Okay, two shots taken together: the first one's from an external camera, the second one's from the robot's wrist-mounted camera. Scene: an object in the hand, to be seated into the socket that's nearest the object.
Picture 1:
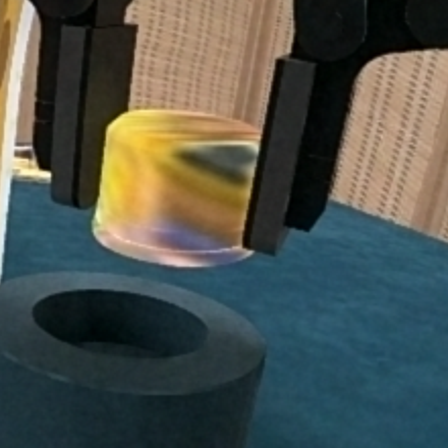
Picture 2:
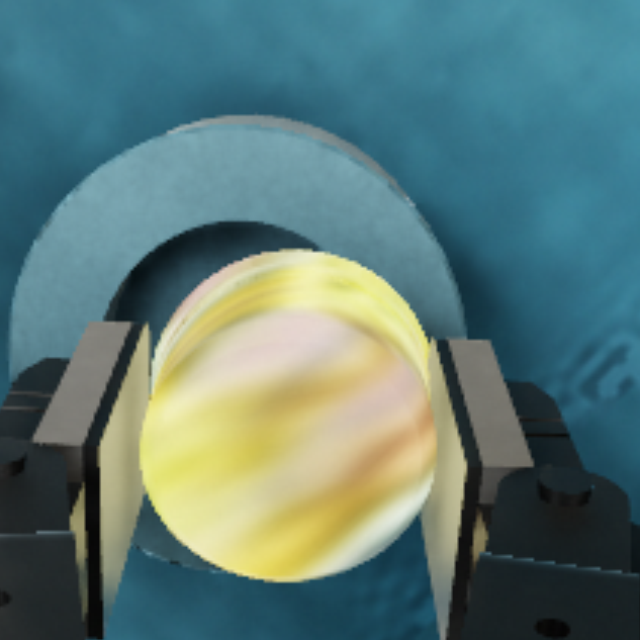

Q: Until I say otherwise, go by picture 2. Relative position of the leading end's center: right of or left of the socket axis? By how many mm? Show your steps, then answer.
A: Leading end at x=291, y=380, socket at x=234, y=358
Gap along the axis ≈ 21.4 mm
Pushed straight in, it lands at x=294, y=344
Its miss has a component of 59.3 px right
Scale that way ≈ 7.07 px/mm
Offset = 59.3 / 7.07 = 8.4 mm
So: Right, 8.4 mm

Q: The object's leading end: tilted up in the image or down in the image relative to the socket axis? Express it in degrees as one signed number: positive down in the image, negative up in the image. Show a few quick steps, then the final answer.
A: Leading end at x=291, y=380
20 mm back along its center line: x=285, y=449
If it were straight, that would be at x=287, y=423
The difference has a component of 27.1 px down in the image
At about 8.67 px/mm, that's 27.1 / 8.67 = 3.1 mm
Its tail end leans asin(3.1 / 20) = 9° that way, so its leading end points up in the image
So: -9

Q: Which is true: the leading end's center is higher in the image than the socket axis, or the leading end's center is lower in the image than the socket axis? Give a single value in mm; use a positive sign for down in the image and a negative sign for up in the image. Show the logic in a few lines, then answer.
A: Leading end at x=291, y=380, socket at x=234, y=358
Gap along the axis ≈ 21.4 mm
Pushed straight in, it lands at x=294, y=344
Its miss has a component of 13.9 px up in the image
Scale that way ≈ 6.92 px/mm
Offset = 13.9 / 6.92 = 2.0 mm
So: -2.0

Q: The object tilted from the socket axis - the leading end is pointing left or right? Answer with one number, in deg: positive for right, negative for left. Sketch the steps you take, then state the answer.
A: Leading end at x=291, y=380
20 mm back along its center line: x=285, y=449
If it were straight, that would be at x=287, y=423
The difference has a component of 1.5 px left
At about 9.03 px/mm, that's 1.5 / 9.03 = 0.2 mm
Its tail end leans asin(0.2 / 20) = 1° that way, so its leading end points right
So: 1

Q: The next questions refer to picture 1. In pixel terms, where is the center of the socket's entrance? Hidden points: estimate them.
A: x=121, y=320

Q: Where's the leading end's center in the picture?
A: x=175, y=233

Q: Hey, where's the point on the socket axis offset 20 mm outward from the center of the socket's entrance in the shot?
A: x=134, y=233

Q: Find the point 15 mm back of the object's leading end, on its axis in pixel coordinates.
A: x=183, y=166

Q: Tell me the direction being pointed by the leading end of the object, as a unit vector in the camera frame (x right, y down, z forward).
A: [-0.15, 0.90, 0.40]

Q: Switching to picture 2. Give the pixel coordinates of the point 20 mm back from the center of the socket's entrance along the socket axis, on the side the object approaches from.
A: x=225, y=392

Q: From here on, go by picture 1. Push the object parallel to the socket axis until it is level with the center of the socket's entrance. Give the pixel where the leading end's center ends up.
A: x=159, y=326

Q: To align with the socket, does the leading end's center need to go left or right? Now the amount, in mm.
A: Left, 8.6 mm

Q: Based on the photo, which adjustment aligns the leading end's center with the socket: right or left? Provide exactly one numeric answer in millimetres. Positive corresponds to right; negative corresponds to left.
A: -8.6
